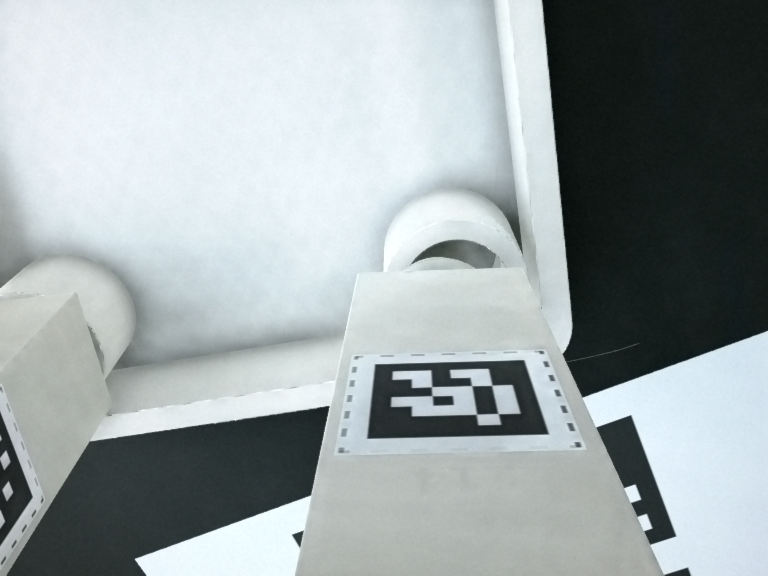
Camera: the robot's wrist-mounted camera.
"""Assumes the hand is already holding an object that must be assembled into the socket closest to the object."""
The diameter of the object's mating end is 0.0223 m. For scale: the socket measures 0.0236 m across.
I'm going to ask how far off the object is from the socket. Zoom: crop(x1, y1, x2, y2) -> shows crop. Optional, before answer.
crop(200, 116, 660, 576)
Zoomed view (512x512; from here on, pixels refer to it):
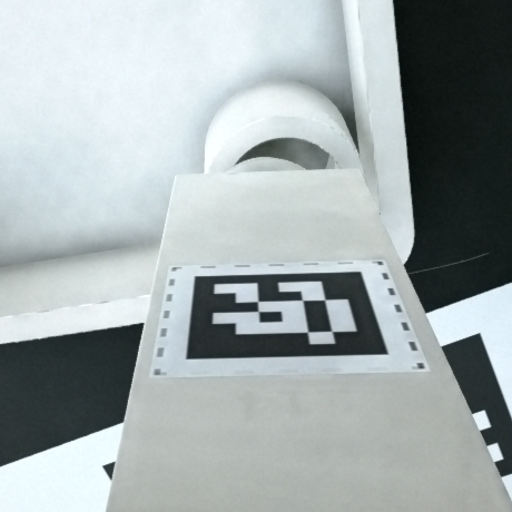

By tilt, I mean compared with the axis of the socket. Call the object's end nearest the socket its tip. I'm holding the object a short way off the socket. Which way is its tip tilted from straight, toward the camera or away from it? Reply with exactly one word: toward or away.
away

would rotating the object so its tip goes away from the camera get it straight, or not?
no
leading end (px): (263, 204)
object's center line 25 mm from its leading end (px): (268, 254)
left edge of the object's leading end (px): (213, 212)
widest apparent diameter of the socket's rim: 120 px
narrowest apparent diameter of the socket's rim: 110 px
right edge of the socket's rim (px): (345, 185)
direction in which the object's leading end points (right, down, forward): [0.03, -0.32, 0.95]
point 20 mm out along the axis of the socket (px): (292, 239)
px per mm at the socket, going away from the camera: 4.6
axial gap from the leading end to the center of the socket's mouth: 4.3 mm
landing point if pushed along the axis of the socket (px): (262, 195)
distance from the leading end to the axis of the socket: 4.4 mm
